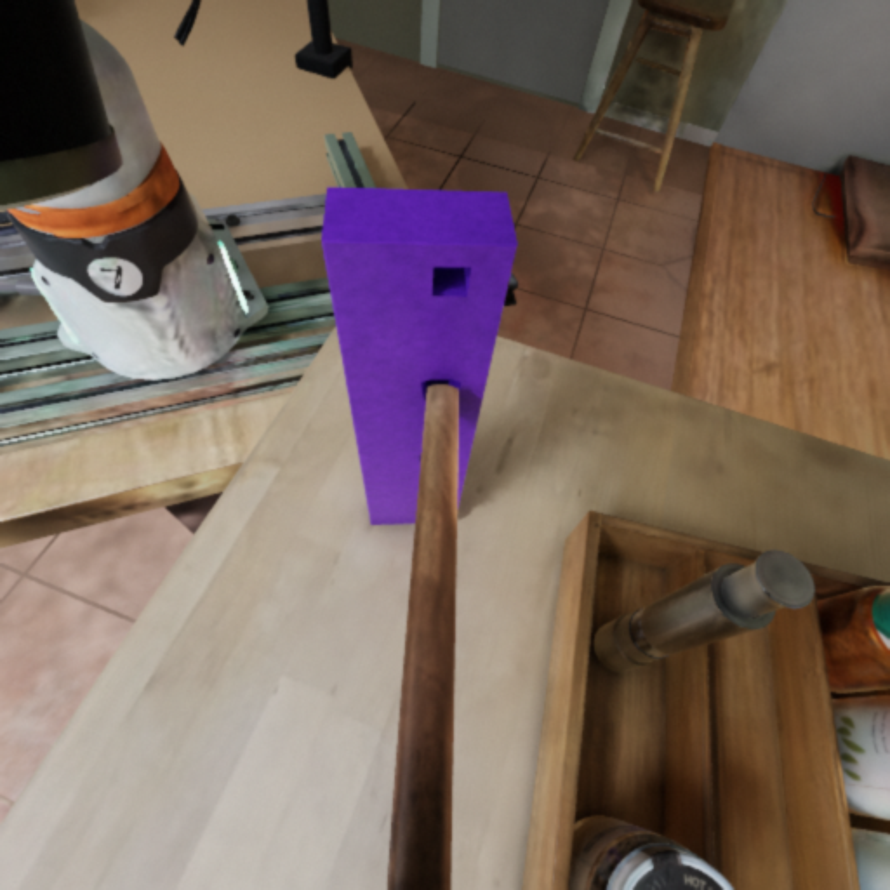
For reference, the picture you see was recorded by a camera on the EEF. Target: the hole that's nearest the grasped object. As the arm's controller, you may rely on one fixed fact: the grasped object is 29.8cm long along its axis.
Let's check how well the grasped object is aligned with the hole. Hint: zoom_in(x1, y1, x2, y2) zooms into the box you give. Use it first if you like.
zoom_in(330, 340, 510, 520)
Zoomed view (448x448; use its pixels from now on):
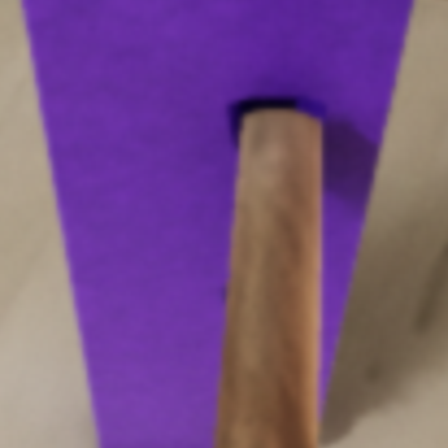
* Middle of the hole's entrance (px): [275, 126]
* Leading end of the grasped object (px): [280, 132]
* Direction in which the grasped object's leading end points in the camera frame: [0.04, -0.86, 0.51]
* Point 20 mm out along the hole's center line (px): [282, 225]
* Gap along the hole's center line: 3.1 mm
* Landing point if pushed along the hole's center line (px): [279, 117]
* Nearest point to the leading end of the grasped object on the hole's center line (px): [276, 141]
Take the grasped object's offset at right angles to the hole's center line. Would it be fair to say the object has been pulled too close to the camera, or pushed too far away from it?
pulled
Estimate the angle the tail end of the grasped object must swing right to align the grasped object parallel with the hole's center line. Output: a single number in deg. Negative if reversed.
5
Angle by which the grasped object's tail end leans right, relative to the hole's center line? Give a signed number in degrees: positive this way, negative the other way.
-5
